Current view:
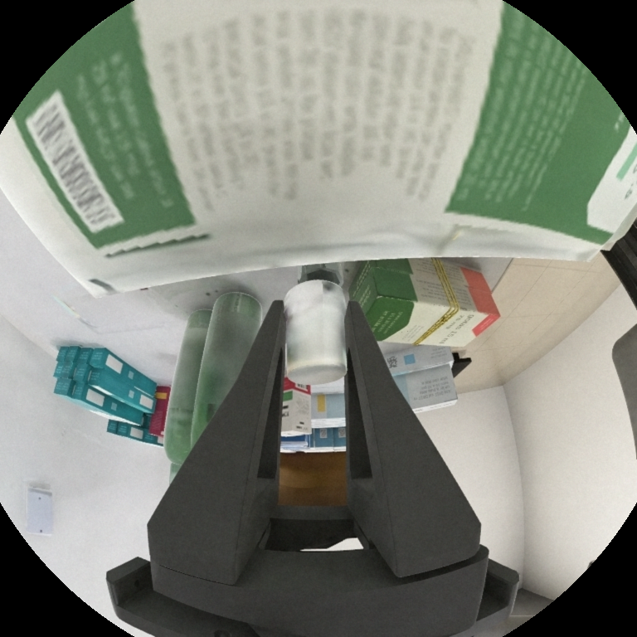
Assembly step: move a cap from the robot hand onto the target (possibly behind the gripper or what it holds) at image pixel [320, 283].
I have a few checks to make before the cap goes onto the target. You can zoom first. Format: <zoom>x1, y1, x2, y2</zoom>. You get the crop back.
<zoom>220, 230, 420, 430</zoom>
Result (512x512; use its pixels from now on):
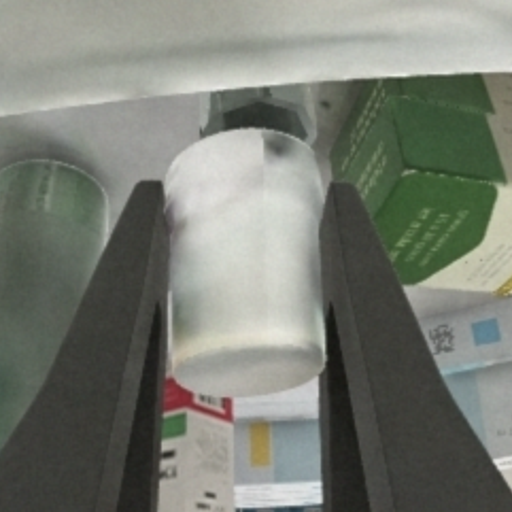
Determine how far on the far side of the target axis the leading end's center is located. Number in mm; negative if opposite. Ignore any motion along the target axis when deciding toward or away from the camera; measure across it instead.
+0.2
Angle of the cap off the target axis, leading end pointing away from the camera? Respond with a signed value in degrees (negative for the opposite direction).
0
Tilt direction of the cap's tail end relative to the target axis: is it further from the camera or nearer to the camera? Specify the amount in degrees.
0°
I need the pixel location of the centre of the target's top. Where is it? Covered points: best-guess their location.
(258,137)
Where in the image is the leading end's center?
(241,175)
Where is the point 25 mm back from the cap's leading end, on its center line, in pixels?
(246,339)
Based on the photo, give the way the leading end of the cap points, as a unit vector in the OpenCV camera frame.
[-0.03, -0.83, 0.56]
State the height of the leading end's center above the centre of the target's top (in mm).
7.1 mm
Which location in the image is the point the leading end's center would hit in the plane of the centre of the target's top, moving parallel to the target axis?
(240,138)
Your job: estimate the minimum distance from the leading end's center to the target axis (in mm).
2.7 mm
